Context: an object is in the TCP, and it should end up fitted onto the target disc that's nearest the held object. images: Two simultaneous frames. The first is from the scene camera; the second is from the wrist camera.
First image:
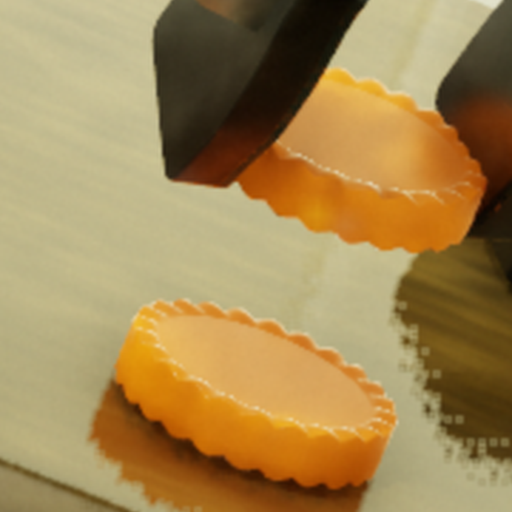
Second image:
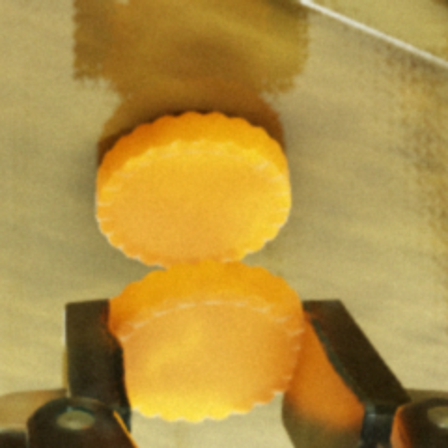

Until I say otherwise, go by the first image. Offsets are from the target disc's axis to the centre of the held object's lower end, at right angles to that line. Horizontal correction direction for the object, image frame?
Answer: right
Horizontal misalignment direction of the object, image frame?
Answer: left
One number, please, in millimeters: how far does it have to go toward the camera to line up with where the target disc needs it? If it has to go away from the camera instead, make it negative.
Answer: +1.4 mm
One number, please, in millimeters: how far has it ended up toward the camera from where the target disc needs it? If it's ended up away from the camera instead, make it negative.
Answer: -1.4 mm
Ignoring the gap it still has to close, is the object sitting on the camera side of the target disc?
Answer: No
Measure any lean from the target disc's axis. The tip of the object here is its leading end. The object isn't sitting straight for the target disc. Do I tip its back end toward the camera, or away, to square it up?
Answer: Away
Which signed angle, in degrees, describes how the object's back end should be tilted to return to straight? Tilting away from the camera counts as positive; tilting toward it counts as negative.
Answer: +6°
